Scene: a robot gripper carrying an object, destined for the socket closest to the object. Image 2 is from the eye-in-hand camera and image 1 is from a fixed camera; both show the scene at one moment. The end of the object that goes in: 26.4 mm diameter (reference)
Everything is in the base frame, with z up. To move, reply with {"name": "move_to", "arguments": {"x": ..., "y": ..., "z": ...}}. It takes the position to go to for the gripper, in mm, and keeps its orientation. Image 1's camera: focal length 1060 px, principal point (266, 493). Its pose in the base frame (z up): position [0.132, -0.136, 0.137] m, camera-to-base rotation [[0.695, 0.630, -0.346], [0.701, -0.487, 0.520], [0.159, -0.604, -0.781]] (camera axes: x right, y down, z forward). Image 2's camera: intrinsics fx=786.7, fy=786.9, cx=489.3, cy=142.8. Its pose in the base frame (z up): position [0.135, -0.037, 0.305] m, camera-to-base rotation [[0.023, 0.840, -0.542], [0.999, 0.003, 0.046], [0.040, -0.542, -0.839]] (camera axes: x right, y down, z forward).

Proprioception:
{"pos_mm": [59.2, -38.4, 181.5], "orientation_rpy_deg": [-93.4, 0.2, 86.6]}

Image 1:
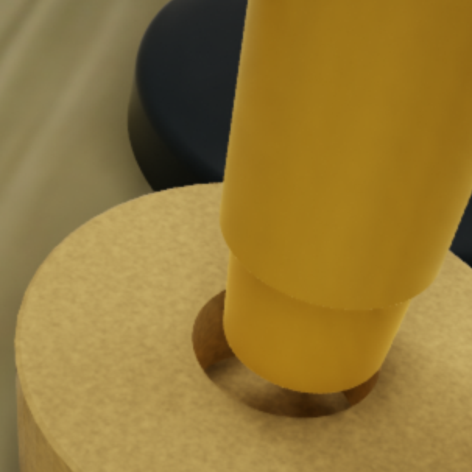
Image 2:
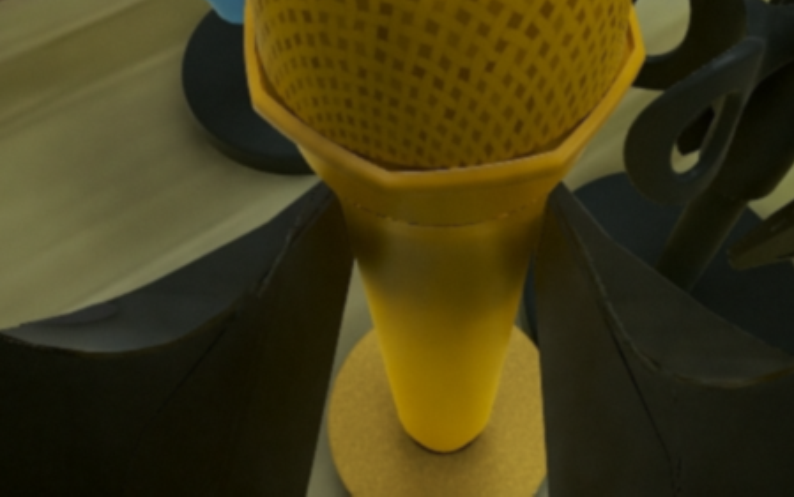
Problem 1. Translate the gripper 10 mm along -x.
{"name": "move_to", "arguments": {"x": 49.2, "y": -38.4, "z": 181.5}}
